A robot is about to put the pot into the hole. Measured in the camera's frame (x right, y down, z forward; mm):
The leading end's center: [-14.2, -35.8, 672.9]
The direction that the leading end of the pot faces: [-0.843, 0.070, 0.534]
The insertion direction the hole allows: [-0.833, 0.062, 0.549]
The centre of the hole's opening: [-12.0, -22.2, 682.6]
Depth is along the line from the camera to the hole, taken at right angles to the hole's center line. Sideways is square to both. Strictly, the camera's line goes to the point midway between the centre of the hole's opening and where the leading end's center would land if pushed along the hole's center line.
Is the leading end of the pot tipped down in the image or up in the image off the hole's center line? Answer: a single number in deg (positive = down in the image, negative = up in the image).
0

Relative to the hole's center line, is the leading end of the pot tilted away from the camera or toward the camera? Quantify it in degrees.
1° toward

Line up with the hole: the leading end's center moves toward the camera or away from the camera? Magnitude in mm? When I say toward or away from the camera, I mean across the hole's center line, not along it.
8 mm away

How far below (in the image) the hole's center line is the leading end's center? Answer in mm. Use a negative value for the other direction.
-14
